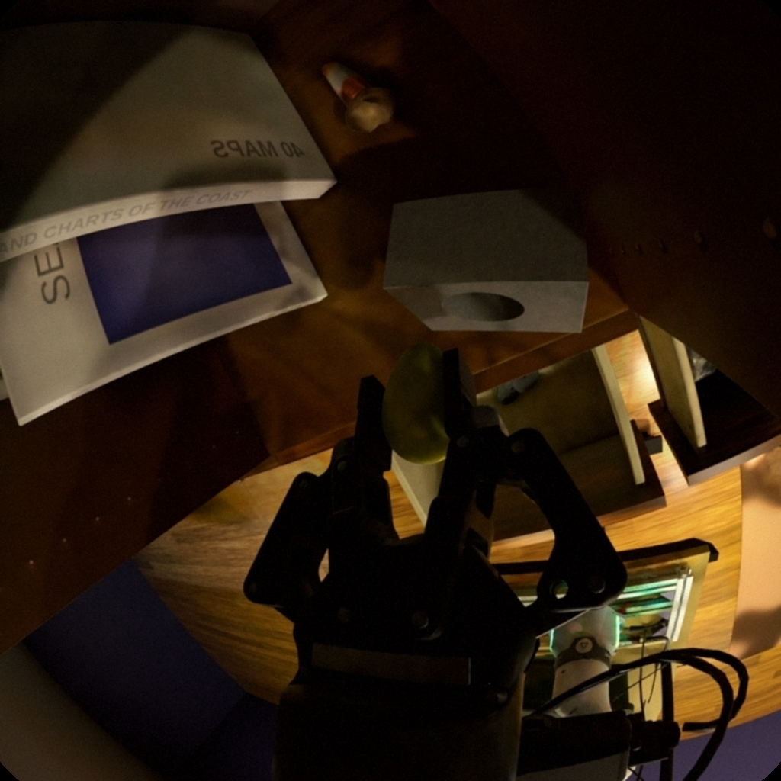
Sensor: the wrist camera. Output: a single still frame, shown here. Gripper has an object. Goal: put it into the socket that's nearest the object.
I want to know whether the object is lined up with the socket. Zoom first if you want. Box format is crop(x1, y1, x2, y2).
crop(250, 210, 580, 540)
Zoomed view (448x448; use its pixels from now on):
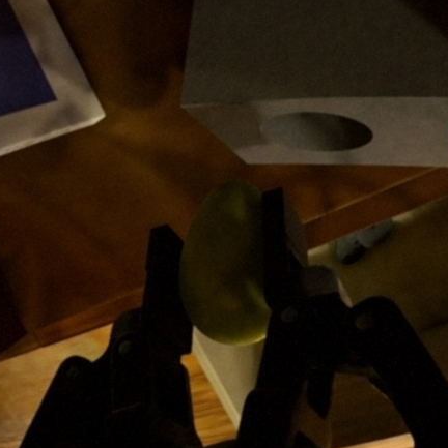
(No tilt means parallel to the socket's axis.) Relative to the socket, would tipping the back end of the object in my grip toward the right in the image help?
No
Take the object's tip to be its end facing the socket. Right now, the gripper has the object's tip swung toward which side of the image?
Left
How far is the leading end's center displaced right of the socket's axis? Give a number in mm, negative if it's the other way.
-26.3
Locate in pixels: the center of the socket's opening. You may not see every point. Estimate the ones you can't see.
[316, 133]
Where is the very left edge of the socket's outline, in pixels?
[260, 128]
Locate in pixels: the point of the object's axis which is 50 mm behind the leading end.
[237, 333]
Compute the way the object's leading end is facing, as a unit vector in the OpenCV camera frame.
[-0.01, -0.99, 0.16]
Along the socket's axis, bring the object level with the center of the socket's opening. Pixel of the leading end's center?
[239, 126]
